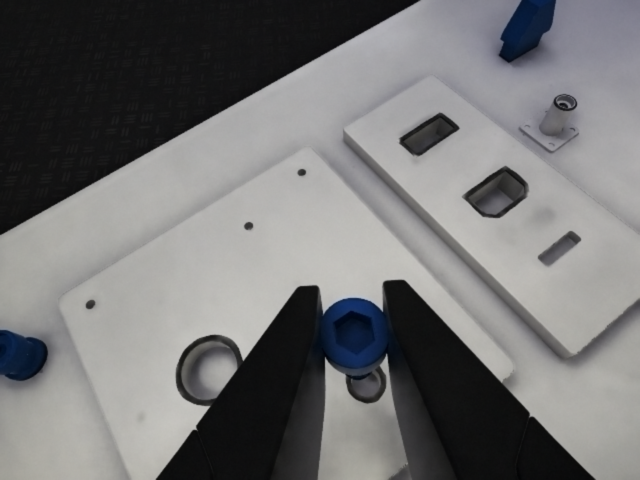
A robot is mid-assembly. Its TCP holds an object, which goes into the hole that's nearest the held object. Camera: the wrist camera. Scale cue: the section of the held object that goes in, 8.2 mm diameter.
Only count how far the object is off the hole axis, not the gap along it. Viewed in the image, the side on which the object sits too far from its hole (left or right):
Left
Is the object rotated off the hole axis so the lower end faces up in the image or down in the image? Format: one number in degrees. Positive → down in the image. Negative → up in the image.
+0.4
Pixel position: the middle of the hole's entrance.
(365, 380)
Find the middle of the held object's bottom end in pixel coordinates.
(357, 362)
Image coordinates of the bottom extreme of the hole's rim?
(366, 396)
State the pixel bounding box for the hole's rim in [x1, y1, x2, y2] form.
[351, 365, 380, 396]
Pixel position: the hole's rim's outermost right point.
(381, 380)
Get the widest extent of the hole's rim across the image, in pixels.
31
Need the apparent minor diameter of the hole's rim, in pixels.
29
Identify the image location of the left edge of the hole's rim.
(350, 381)
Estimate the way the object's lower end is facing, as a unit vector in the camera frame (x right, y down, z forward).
[0.10, 0.46, 0.88]
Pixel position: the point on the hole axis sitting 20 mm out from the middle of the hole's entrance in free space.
(367, 369)
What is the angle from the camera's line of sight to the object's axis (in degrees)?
10.9
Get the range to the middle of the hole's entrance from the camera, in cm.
13.3 cm
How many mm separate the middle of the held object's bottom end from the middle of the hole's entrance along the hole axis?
Can't tell exactly from nearly end-on: about 24 to 39 mm. A look from the side would help.
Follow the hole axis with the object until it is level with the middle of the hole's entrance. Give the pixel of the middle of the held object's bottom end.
(356, 381)
